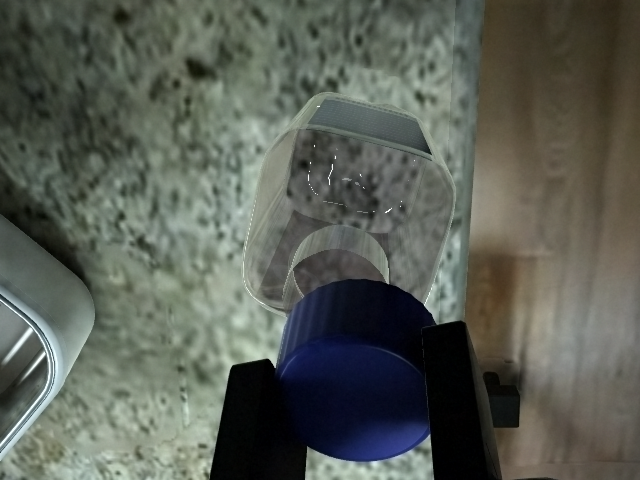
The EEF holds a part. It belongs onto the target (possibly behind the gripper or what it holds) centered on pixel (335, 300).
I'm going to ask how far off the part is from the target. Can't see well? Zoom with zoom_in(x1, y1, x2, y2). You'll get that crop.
zoom_in(190, 180, 490, 480)
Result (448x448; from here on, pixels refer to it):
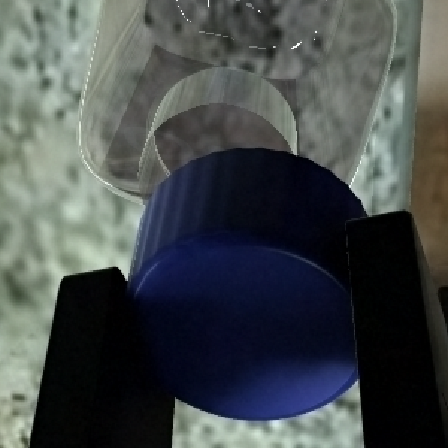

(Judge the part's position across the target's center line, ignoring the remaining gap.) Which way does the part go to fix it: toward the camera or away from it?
Away from the camera, 3 mm.

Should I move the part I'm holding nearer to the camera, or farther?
I should move it farther.

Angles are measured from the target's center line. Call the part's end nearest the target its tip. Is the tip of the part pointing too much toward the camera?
Yes
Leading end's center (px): [255, 246]
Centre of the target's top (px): [217, 180]
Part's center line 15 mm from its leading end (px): [248, 326]
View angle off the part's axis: 39°
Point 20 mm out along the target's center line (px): [209, 235]
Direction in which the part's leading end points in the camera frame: [0.10, -0.49, 0.86]
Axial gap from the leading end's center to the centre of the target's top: 28 mm
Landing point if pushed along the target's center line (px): [259, 165]
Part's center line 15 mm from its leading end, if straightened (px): [252, 304]
